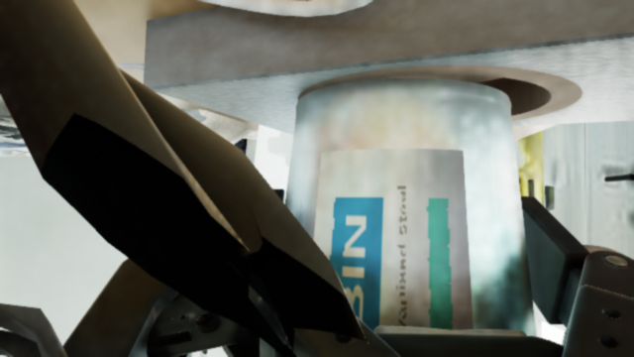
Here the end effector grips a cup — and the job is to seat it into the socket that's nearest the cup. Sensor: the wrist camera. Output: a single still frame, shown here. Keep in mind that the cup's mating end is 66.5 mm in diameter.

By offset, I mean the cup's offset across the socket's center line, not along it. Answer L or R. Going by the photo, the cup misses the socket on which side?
L

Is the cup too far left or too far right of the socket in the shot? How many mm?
Left, 9.6 mm
